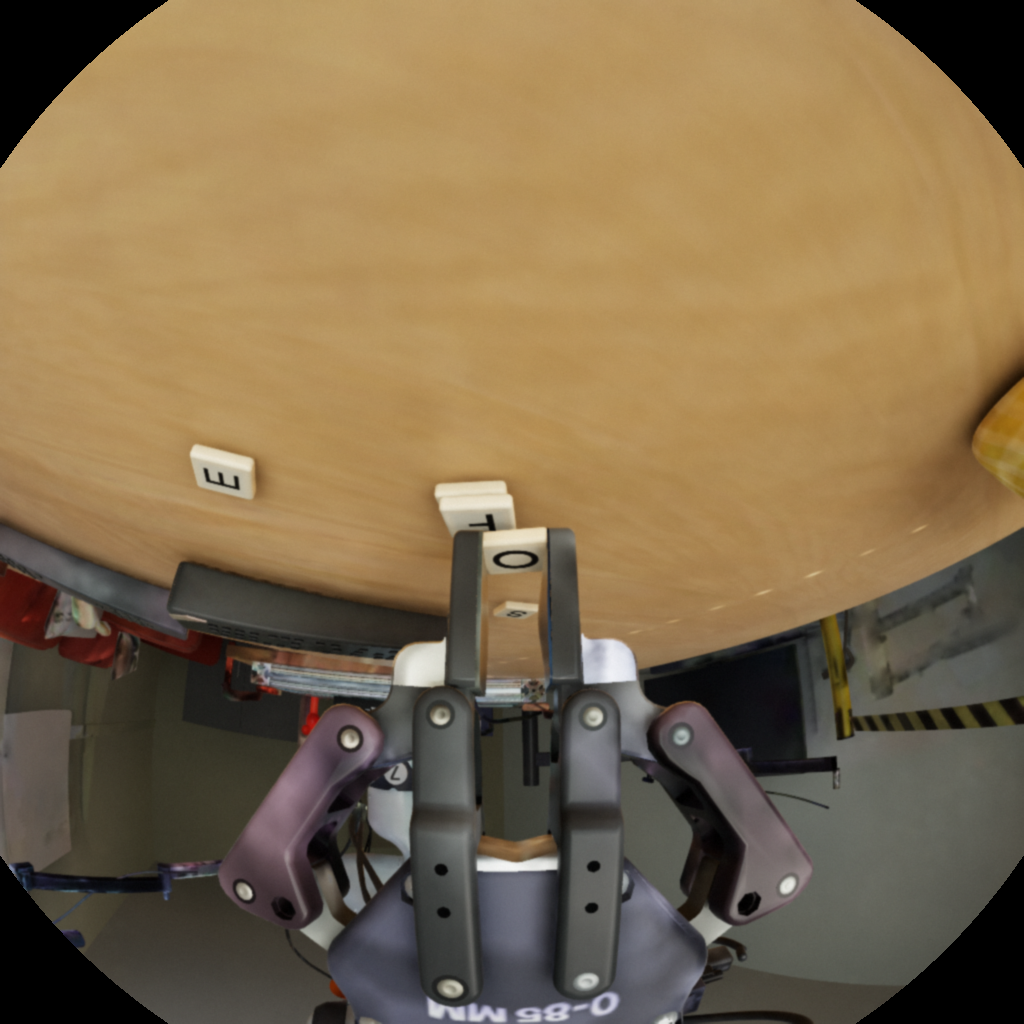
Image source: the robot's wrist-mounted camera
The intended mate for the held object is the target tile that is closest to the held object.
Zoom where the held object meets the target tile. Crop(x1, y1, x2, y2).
crop(430, 350, 700, 620)
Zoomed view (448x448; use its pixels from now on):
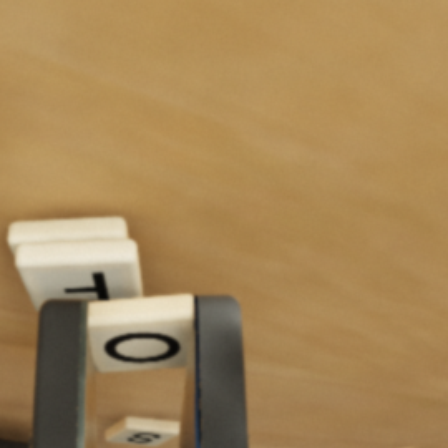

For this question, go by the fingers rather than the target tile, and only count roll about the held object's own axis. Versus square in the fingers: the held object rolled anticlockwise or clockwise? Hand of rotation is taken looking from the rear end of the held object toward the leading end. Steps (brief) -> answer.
Across its leading end, its midline runs from [83, 328] to [201, 319]
Square in the fingers, that would run from [81, 324] to [201, 324]
So it's rolled about 10° anticlockwise
Final answer: Anticlockwise

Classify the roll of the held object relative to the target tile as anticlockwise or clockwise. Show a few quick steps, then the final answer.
Across its leading end, its midline runs from [83, 328] to [201, 319]
Matched to the target tile, that would run from [82, 326] to [201, 322]
So it's rolled about 6° anticlockwise
Final answer: Anticlockwise

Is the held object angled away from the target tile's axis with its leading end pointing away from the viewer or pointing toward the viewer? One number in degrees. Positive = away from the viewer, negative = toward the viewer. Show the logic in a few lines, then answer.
Leading end at [141, 324]
10 mm back along its center line: [141, 383]
If it were straight, that would be at [142, 385]
The difference has a component of 1.4 px toward the viewer
At about 2.13 px/mm, that's 1.4 / 2.13 = 0.7 mm
Its rear end leans asin(0.7 / 10) = 4° that way, so its leading end points away from the viewer
Final answer: 4

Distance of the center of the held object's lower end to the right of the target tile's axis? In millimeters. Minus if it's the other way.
9.5

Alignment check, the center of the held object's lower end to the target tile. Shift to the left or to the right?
Left

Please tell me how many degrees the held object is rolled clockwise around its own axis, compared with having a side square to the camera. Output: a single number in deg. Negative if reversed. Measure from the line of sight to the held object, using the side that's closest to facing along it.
-9

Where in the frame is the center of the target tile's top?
[82, 289]

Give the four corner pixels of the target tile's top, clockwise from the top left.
[12, 264], [137, 259], [143, 312], [35, 315]

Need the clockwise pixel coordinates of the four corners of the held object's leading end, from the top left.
[68, 300], [196, 290], [205, 345], [95, 353]

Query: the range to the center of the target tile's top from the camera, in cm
11.3 cm

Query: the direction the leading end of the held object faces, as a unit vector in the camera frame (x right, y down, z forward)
[0.00, -0.85, 0.52]

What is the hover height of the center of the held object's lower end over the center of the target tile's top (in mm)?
6.1 mm

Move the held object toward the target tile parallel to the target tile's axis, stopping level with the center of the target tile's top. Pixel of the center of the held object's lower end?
[141, 289]

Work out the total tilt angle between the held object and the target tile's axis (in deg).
4°
